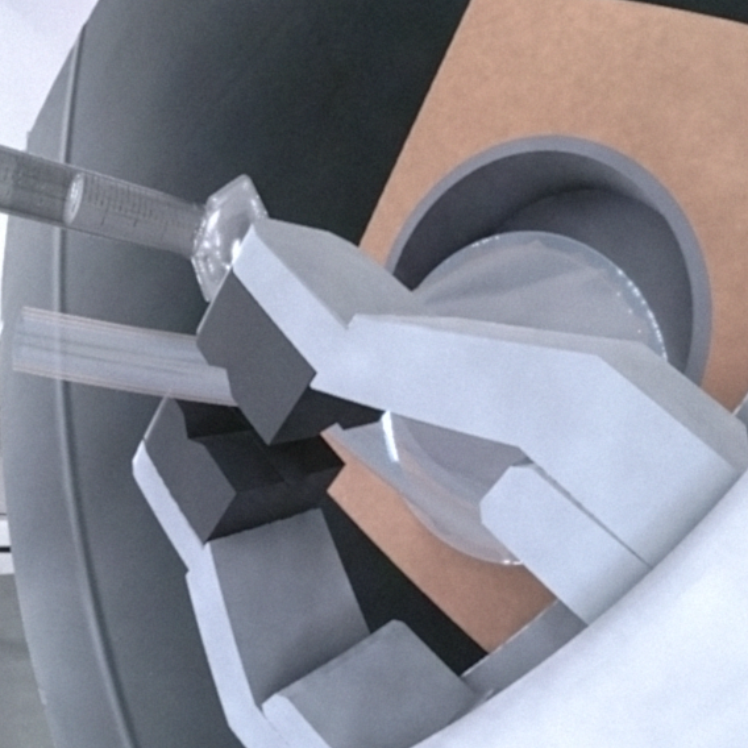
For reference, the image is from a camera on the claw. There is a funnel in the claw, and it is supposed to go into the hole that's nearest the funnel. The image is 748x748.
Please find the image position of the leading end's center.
[504, 397]
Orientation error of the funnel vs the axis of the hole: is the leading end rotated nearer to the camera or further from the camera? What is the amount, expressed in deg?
nearer, 2°
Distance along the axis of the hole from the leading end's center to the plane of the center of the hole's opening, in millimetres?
3.6 mm
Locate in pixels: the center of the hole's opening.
[516, 320]
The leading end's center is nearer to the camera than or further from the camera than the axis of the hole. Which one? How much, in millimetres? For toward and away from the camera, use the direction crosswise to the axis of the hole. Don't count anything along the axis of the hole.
nearer, 1.0 mm
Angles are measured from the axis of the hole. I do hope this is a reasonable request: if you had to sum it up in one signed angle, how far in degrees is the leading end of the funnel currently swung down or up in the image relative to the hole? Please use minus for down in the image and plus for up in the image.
-2°
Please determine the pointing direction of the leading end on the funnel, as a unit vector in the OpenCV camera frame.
[0.68, 0.24, 0.69]
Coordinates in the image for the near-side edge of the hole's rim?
[693, 324]
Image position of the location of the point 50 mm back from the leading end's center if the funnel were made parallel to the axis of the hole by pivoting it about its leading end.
[300, 397]
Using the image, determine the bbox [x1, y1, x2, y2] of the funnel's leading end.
[379, 232, 670, 563]
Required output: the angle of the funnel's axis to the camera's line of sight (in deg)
31°
